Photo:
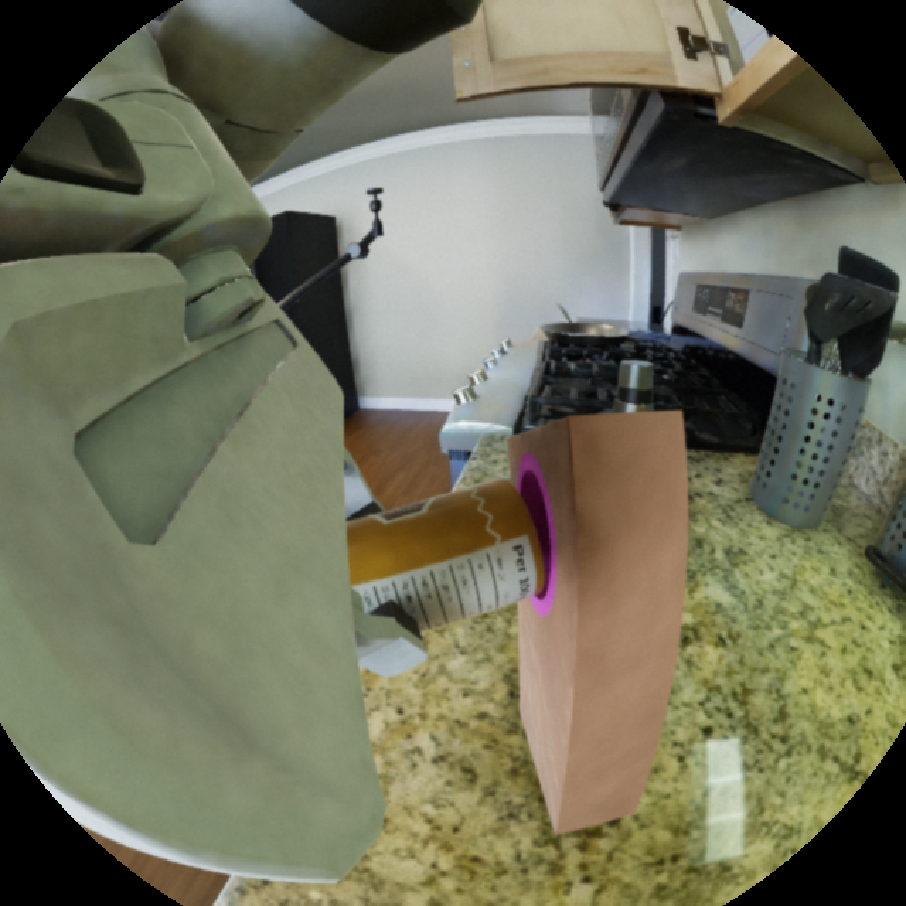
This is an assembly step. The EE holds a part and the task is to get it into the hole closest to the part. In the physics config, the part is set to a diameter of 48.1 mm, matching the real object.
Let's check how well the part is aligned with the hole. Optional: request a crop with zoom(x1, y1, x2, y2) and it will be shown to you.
zoom(310, 350, 630, 670)
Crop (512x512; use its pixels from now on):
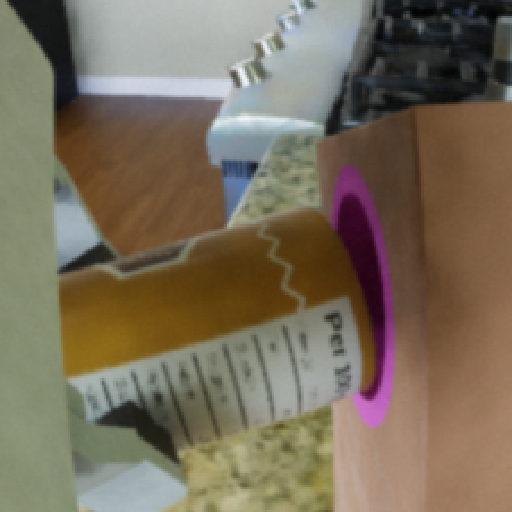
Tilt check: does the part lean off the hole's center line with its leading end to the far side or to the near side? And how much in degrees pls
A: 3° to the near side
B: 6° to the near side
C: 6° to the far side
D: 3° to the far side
C
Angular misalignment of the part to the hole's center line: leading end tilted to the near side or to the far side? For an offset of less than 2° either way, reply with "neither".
far side
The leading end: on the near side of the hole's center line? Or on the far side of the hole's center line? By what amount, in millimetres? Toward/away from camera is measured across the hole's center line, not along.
Hard to tell from this view: somewhere between 4 mm to the near side and 8 mm to the far side. A closer look or another angle would help.
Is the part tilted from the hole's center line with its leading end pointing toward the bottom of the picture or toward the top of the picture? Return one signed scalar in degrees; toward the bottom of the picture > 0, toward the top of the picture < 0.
-12
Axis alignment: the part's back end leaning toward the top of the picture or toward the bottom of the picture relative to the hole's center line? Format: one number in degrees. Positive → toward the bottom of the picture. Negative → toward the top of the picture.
12
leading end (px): [333, 298]
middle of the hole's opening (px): [356, 296]
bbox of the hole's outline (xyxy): [335, 191, 385, 400]
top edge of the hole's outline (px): [345, 193]
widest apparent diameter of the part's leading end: 194 px
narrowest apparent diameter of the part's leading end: 54 px
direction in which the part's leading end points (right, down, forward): [0.95, -0.26, 0.16]
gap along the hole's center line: 6 mm
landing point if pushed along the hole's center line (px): [356, 295]
